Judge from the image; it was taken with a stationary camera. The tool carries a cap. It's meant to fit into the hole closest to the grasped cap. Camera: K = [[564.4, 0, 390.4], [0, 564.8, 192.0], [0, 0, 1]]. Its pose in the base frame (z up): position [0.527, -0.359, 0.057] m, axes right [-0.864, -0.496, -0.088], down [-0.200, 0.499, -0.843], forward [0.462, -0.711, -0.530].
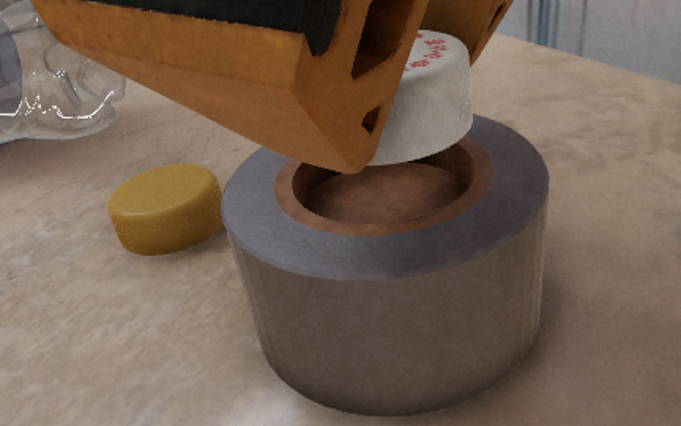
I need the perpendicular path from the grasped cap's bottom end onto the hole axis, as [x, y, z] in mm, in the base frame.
[1.6, 0.2, 0.0]
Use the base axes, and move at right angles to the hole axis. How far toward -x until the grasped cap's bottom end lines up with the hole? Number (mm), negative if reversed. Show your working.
Move to the right ≈ -1.4 mm, along [-0.84, -0.55, 0.00]
Move away from the viewer ≈ 0.7 mm, along [0.55, -0.84, 0.00]
x: -1.4 × -0.84 + 0.7 × 0.55 = 1.6 mm
So: -1.6
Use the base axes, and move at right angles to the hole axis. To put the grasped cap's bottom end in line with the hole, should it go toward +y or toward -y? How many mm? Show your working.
Move to the right ≈ -1.4 mm, along [-0.84, -0.55, 0.00]
Move away from the viewer ≈ 0.7 mm, along [0.55, -0.84, 0.00]
y: -1.4 × -0.55 + 0.7 × -0.84 = 0.2 mm
So: 0.2 mm +y
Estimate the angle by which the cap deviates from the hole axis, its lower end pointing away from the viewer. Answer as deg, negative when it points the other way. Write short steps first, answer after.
If it were straight, the cap would be seen about 65° from end-on
It's seen about 66° from end-on
Its top leans 66 - 65 = 1° away from the viewer, so its lower end points toward the viewer
So: -1
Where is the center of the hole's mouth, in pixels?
(382, 170)
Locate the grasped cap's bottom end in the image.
(385, 124)
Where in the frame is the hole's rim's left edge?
(292, 180)
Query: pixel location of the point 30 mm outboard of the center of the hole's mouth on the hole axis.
(364, 7)
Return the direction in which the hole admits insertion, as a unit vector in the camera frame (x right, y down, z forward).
[0.09, 0.84, 0.53]
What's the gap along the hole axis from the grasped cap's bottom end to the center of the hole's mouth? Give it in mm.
9.7 mm
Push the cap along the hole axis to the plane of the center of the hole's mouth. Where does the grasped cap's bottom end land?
(390, 171)
